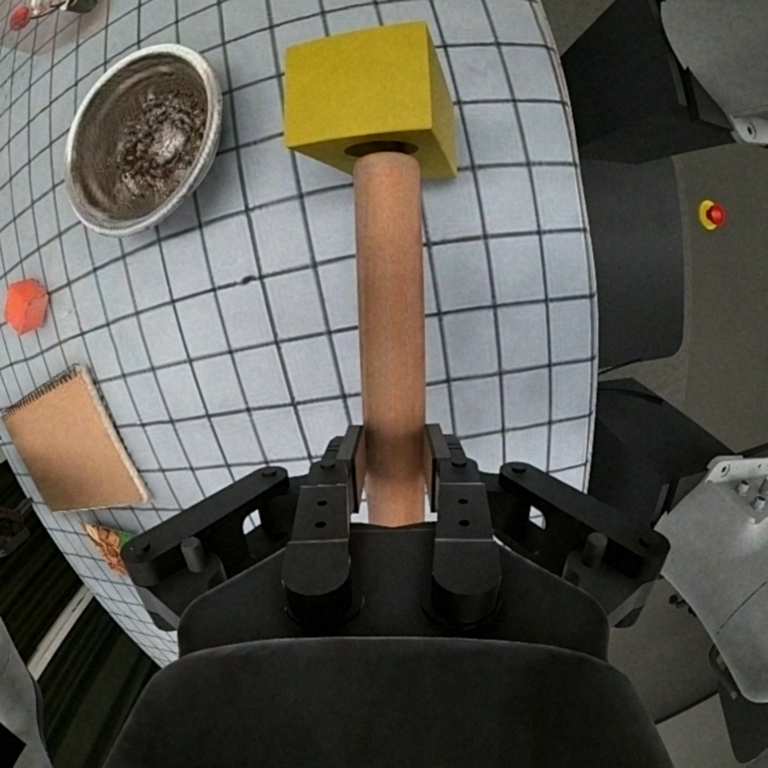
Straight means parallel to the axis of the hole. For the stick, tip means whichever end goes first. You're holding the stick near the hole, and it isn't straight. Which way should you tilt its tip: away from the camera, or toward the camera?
toward

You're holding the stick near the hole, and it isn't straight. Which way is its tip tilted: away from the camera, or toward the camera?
away

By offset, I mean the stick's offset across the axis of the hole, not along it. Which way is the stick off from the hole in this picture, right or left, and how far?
Right, 2 mm

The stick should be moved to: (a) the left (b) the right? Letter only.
a

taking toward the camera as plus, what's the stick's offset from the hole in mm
+8 mm
